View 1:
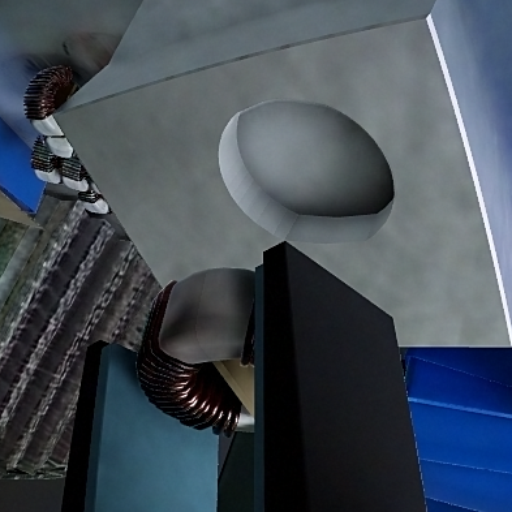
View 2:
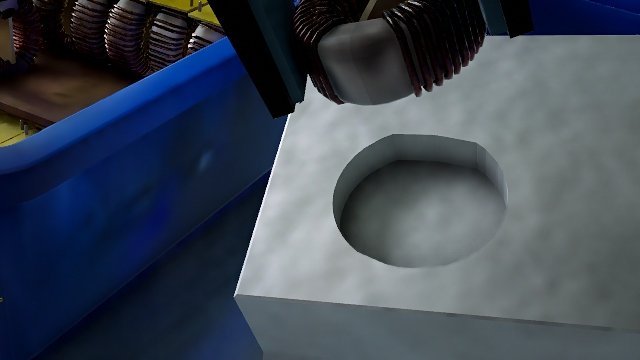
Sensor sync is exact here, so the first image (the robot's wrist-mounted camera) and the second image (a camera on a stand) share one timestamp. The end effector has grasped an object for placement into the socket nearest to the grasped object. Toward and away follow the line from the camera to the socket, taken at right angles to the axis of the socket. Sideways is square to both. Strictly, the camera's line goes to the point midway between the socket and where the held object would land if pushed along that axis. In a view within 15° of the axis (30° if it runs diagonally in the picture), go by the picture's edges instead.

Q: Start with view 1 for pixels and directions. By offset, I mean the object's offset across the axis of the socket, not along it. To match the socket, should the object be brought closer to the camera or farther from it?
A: Closer

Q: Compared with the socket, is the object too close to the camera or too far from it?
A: Too far

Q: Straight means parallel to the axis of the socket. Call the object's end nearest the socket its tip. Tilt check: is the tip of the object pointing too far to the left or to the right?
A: left

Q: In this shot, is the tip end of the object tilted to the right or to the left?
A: It's tilted to the left.

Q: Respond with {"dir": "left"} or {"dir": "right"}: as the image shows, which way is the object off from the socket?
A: {"dir": "right"}

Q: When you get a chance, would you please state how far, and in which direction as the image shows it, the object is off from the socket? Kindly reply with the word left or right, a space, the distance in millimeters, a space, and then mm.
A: right 4.2 mm

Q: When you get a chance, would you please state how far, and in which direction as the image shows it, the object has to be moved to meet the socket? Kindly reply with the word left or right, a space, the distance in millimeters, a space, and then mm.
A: left 4.2 mm
